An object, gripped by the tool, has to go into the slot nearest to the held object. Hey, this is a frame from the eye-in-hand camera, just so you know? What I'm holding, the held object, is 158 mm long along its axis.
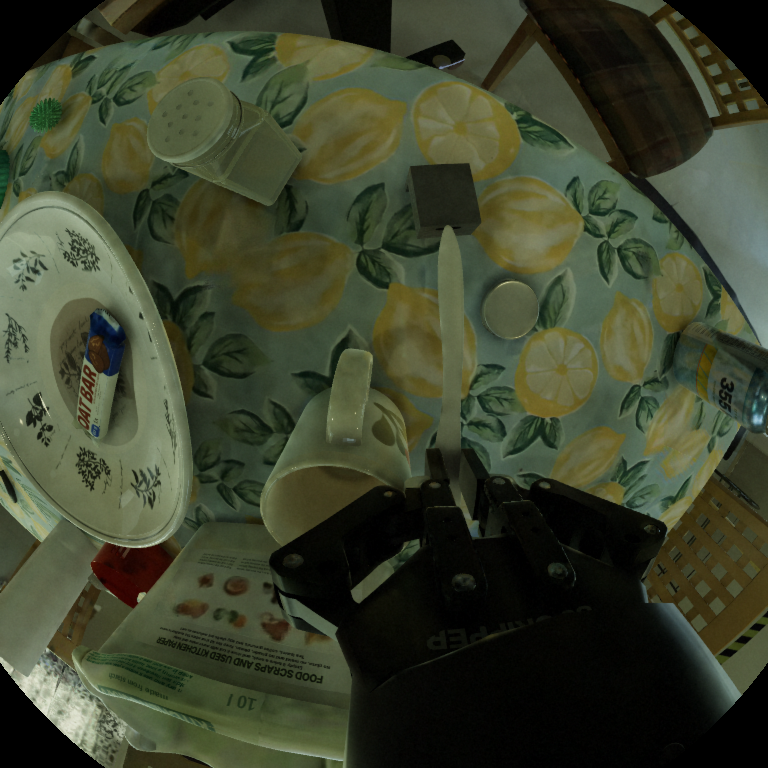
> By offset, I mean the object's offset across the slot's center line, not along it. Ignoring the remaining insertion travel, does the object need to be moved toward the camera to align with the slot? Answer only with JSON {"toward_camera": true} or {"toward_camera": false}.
{"toward_camera": false}
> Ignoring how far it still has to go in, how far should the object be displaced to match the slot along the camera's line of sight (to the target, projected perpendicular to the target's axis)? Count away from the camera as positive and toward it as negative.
+9.9 mm
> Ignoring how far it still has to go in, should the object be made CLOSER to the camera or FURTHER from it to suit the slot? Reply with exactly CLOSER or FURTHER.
FURTHER
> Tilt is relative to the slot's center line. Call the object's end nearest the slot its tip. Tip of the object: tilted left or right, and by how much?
Right by 6°
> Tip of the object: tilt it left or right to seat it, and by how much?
Left by 6°
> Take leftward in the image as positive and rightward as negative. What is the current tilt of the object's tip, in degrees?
-6°
